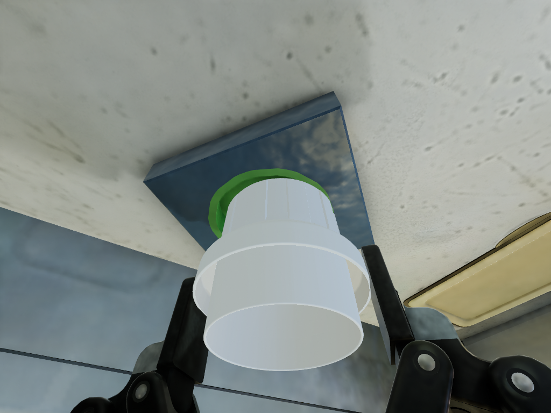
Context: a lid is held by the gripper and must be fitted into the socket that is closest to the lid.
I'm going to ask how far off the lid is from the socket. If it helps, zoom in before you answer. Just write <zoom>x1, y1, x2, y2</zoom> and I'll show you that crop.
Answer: <zoom>120, 110, 390, 380</zoom>
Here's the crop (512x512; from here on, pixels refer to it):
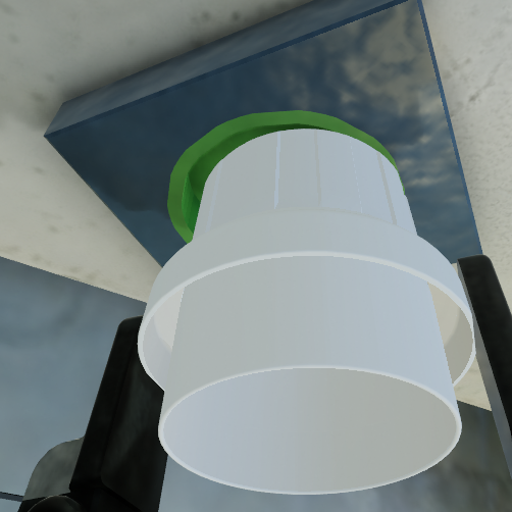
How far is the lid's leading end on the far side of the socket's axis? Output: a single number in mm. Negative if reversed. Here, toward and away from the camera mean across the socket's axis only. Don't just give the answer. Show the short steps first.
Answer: Leading end at (303, 208), socket at (286, 209)
Gap along the axis ≈ 3.1 mm
Pushed straight in, it lands at (303, 201)
Its miss has a component of 7.7 px towards the camera
Scale that way ≈ 2.46 px/mm
Offset = 7.7 / 2.46 = 3.1 mm
So: -3.1
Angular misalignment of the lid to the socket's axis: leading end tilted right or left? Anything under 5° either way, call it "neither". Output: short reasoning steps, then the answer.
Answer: Leading end at (303, 208)
50 mm back along its center line: (307, 370)
If it were straight, that would be at (311, 370)
The difference has a component of 3.5 px left
At about 4.65 px/mm, that's 3.5 / 4.65 = 0.8 mm
Its tail end leans asin(0.8 / 50) = 1° that way, so its leading end points right
So: neither
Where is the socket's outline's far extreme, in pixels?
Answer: (289, 275)
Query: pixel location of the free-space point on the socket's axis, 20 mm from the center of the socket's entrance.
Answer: (287, 261)
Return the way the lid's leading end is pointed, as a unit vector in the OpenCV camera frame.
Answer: [-0.01, -0.66, 0.75]
